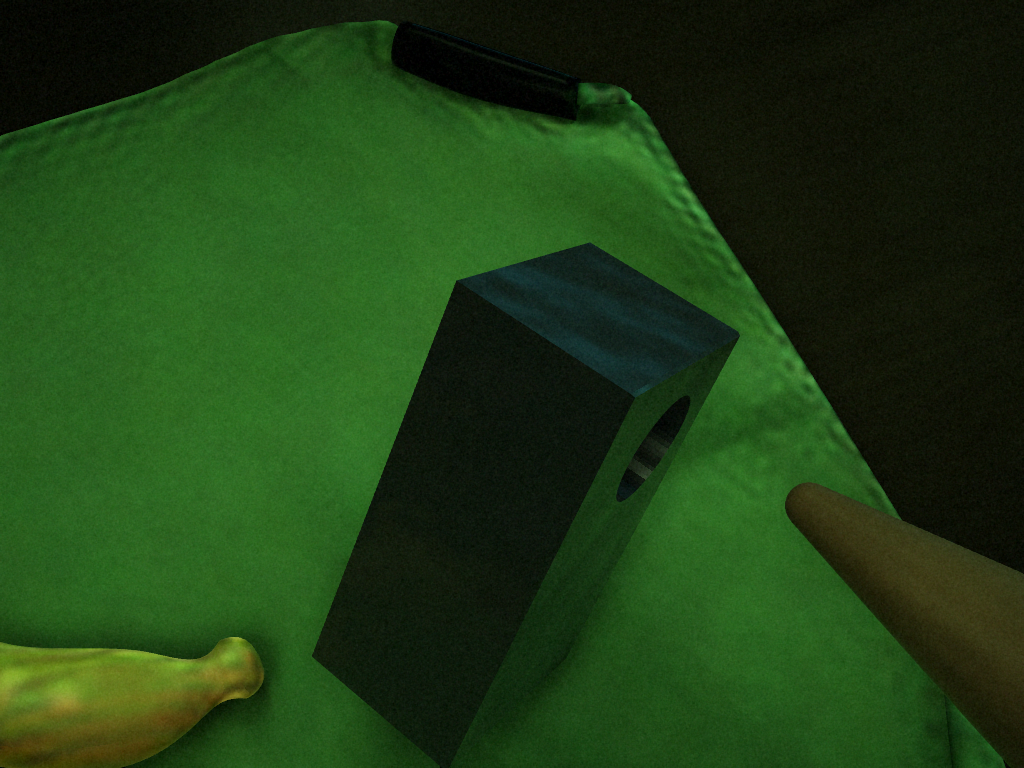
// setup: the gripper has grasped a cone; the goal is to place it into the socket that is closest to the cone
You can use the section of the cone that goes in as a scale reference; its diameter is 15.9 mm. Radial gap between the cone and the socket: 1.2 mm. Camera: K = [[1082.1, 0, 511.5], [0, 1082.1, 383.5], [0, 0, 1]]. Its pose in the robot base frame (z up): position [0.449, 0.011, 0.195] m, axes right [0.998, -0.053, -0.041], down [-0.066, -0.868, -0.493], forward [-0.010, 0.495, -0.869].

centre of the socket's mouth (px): (653, 449)
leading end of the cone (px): (789, 491)
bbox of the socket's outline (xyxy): [616, 395, 690, 501]
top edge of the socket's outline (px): (689, 396)
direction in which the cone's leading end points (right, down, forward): [-0.77, -0.59, 0.24]
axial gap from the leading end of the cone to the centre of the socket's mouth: 19.0 mm
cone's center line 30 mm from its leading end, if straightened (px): (993, 623)
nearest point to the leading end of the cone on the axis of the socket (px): (767, 524)
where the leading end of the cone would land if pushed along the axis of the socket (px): (674, 416)
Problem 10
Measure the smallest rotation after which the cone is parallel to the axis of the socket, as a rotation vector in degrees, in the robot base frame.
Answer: [-4, -5, 1]
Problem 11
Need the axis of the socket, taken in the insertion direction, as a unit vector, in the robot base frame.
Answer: [-0.75, 0.67, 0.00]
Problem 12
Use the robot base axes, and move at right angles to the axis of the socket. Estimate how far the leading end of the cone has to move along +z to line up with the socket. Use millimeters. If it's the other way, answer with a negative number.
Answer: -2.9
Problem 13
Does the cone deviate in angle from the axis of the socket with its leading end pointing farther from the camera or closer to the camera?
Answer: closer
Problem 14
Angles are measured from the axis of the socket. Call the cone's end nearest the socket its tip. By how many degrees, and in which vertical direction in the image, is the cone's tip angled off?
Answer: 3.4° up
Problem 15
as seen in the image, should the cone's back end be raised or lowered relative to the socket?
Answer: it should be raised.
